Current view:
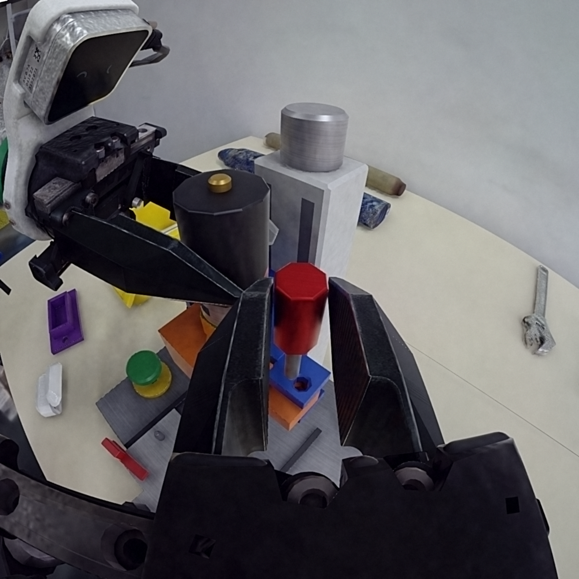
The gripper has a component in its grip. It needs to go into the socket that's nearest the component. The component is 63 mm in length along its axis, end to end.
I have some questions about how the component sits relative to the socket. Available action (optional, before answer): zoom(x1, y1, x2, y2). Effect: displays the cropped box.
zoom(240, 340, 340, 440)
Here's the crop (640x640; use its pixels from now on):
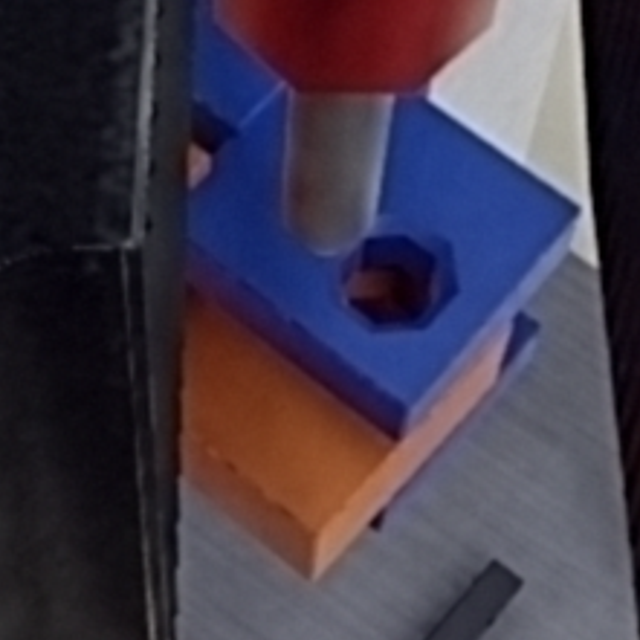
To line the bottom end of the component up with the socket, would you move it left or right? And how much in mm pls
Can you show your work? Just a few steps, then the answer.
Lower end at [324, 239], socket at [391, 272]
Gap along the axis ≈ 9.9 mm
Pushed straight in, it lands at [318, 297]
Its miss has a component of 68.5 px left
Scale that way ≈ 13.46 px/mm
Offset = 68.5 / 13.46 = 5.1 mm
=> 5.1 mm right
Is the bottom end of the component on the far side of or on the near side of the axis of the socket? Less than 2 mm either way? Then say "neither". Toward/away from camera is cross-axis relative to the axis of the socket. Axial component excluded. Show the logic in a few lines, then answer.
Lower end at [324, 239], socket at [391, 272]
Gap along the axis ≈ 9.9 mm
Pushed straight in, it lands at [318, 297]
Its miss has a component of 34.1 px to the near side
Scale that way ≈ 12.03 px/mm
Offset = 34.1 / 12.03 = 2.8 mm
=> near side
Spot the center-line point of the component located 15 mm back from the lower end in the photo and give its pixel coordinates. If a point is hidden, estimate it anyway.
[335, 139]
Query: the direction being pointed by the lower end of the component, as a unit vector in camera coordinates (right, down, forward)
[-0.04, 0.67, 0.74]
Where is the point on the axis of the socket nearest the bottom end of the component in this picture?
[401, 213]
